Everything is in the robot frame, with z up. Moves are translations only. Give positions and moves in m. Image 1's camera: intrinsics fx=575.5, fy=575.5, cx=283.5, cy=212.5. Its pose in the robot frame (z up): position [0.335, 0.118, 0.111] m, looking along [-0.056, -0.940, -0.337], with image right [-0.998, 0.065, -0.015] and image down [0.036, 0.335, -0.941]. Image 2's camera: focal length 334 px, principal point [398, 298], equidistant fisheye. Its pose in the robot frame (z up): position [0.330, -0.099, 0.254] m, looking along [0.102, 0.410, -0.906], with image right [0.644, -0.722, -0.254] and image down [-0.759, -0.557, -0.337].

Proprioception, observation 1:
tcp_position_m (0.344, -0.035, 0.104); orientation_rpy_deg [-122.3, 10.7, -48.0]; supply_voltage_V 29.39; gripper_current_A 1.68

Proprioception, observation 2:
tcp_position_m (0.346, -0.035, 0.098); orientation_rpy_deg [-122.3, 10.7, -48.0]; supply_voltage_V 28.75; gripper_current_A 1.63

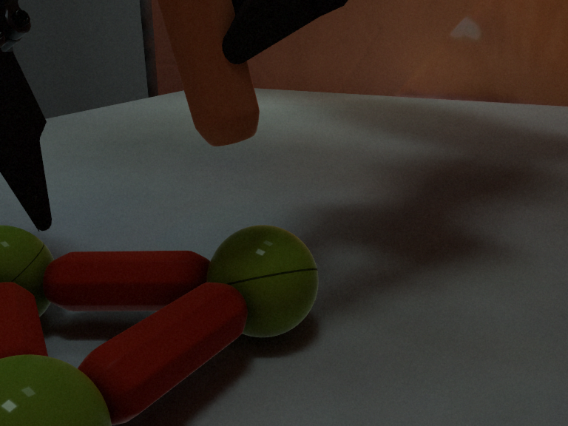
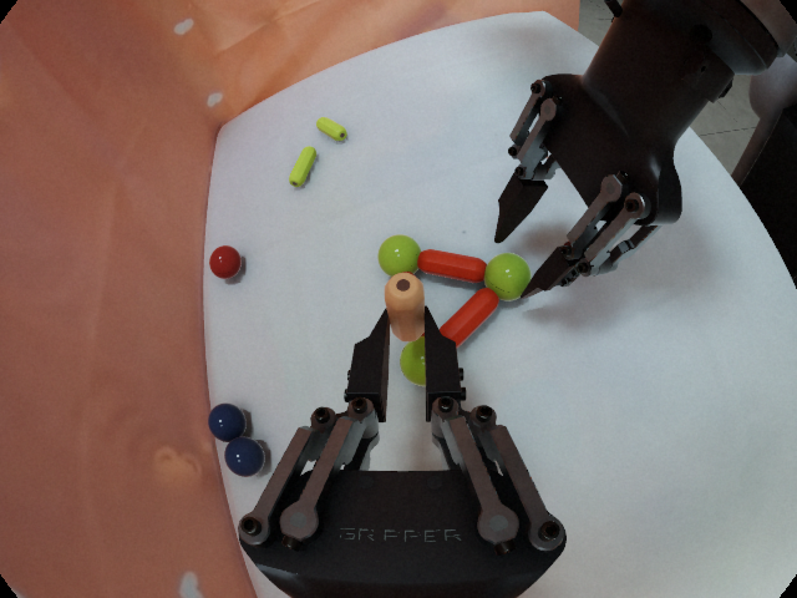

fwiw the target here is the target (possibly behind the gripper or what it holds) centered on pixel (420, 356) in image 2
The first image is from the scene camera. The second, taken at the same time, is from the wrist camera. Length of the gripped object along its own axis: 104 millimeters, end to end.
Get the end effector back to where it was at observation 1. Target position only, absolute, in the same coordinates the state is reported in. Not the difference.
(0.344, -0.035, 0.104)

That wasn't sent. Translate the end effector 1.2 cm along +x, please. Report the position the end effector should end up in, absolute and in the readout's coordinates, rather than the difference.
(0.358, -0.035, 0.098)
